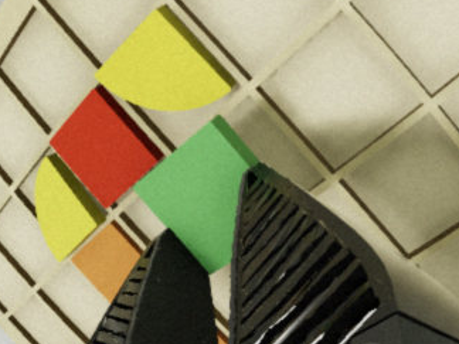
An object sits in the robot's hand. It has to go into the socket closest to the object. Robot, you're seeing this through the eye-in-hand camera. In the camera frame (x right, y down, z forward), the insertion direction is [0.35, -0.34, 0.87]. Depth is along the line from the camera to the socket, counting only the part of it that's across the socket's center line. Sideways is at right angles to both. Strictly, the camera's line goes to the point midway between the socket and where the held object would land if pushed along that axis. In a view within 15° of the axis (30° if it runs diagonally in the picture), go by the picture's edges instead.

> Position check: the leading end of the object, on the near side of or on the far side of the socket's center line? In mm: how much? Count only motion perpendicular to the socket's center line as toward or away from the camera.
near side, 2.4 mm

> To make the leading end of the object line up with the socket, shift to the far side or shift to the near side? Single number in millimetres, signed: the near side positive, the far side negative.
-2.4

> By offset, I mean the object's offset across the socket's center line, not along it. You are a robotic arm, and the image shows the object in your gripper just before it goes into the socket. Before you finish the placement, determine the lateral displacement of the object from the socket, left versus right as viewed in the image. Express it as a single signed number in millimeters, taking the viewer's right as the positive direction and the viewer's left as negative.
-1.9 mm

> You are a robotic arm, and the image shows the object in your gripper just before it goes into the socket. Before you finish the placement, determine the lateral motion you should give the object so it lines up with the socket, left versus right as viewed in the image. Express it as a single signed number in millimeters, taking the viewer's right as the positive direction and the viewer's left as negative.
+1.9 mm

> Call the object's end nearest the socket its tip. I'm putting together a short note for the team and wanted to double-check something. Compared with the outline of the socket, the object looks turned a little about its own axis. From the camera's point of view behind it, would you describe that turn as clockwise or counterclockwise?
Clockwise

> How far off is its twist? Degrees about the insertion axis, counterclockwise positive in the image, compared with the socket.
-2

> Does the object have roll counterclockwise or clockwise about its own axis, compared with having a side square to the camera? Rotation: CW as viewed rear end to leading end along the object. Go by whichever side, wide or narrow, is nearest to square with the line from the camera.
clockwise

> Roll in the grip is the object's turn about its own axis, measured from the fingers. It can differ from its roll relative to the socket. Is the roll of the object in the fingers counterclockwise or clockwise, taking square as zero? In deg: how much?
0 degrees
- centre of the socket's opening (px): (248, 169)
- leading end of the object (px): (217, 194)
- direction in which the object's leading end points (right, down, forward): [0.34, -0.33, 0.88]
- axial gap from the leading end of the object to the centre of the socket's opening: 20.2 mm
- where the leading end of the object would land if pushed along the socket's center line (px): (248, 158)
